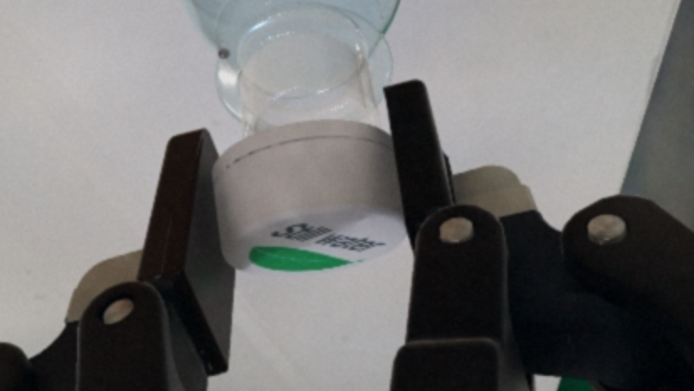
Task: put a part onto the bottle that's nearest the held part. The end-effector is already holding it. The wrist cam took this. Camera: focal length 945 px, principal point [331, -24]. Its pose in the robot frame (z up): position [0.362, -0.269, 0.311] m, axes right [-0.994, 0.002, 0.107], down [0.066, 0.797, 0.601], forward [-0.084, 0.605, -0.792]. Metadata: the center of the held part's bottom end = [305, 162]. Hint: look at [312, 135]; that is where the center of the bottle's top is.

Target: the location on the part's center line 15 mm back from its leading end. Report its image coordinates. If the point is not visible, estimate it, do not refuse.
[317, 244]

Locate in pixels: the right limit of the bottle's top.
[382, 126]

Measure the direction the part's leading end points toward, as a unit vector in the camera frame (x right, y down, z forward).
[-0.15, -0.81, 0.56]

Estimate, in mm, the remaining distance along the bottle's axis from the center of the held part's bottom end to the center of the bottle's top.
6.5 mm

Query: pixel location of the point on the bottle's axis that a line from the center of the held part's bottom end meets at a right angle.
[315, 162]

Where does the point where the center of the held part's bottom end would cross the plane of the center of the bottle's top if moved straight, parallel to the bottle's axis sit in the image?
[302, 134]

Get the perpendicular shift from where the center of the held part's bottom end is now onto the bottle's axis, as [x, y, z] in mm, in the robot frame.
[-1.8, 0.4, 0.0]

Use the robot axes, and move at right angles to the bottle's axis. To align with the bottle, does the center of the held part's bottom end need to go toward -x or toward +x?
-x

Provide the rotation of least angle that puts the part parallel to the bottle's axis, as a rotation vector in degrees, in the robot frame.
[18, 2, 0]

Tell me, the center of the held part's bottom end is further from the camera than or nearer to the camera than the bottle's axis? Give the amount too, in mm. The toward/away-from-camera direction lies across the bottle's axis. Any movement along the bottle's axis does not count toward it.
Nearer, 0.5 mm

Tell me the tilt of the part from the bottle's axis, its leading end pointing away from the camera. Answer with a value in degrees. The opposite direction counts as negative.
-18.0

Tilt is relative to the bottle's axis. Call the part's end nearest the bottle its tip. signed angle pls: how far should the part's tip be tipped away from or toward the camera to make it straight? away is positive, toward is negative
+18.0°
